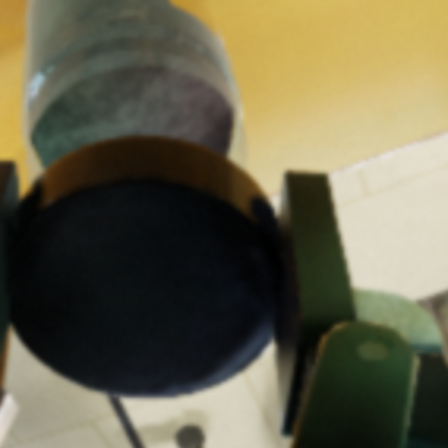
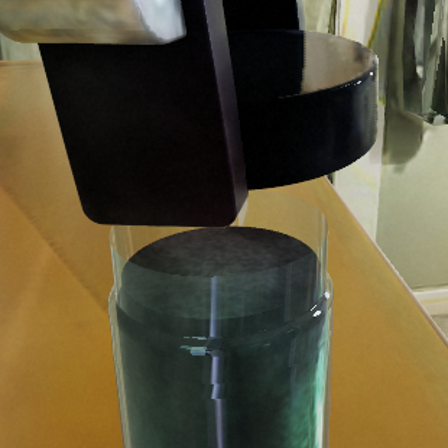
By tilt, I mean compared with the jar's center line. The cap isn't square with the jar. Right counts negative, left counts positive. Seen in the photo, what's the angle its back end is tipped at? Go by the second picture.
3.6°
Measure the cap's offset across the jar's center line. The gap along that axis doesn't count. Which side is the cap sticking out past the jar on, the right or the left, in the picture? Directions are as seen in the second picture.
right
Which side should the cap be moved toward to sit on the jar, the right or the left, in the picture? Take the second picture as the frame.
left
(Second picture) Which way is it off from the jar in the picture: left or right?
Right
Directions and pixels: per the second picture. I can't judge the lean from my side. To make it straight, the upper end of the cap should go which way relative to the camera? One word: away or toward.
away
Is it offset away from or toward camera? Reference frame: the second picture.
Toward
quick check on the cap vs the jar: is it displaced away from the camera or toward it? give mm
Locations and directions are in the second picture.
toward the camera, 1.6 mm
